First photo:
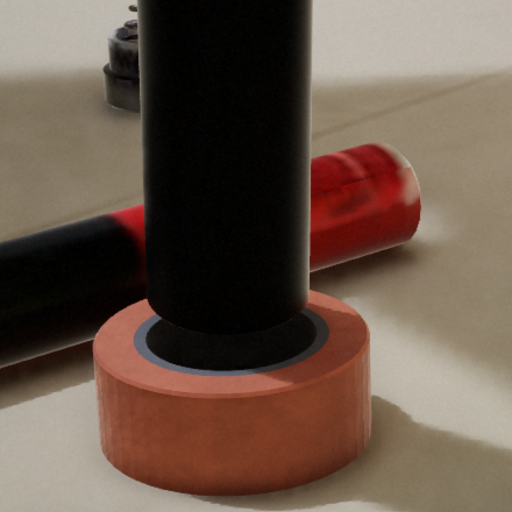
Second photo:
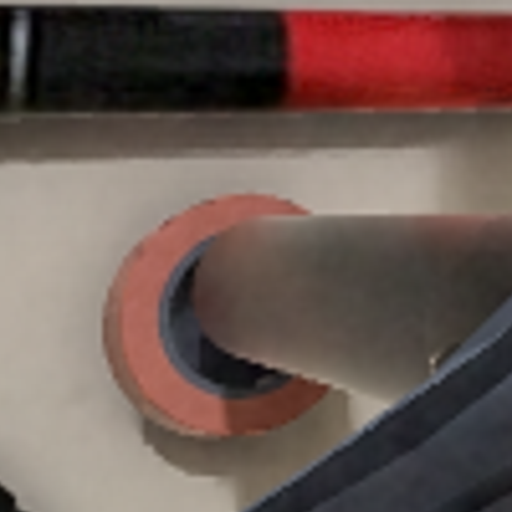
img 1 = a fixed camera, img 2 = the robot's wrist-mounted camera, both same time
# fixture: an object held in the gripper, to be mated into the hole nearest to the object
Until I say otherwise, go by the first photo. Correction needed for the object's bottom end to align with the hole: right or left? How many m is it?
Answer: Right, 0.0002 m
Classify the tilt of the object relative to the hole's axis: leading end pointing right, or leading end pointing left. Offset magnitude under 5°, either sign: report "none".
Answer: none
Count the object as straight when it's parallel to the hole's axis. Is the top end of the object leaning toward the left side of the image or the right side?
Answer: Right side
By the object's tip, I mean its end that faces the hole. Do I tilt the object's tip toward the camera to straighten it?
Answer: Yes.
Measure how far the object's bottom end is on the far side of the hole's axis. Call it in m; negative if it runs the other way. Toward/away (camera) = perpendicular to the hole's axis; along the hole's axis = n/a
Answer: 0.0051
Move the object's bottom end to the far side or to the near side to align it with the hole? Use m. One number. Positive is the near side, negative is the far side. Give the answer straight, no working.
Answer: 0.0051
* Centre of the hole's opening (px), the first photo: [231, 334]
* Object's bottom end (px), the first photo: [228, 296]
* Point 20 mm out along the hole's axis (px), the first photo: [226, 223]
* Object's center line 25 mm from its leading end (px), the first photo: [226, 162]
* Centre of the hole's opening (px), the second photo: [245, 312]
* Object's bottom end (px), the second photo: [264, 286]
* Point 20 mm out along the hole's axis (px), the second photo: [272, 305]
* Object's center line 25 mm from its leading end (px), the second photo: [296, 291]
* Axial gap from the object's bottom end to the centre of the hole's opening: 0.0049 m
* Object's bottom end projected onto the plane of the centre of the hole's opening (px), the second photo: [258, 288]
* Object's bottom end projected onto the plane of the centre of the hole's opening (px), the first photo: [229, 322]
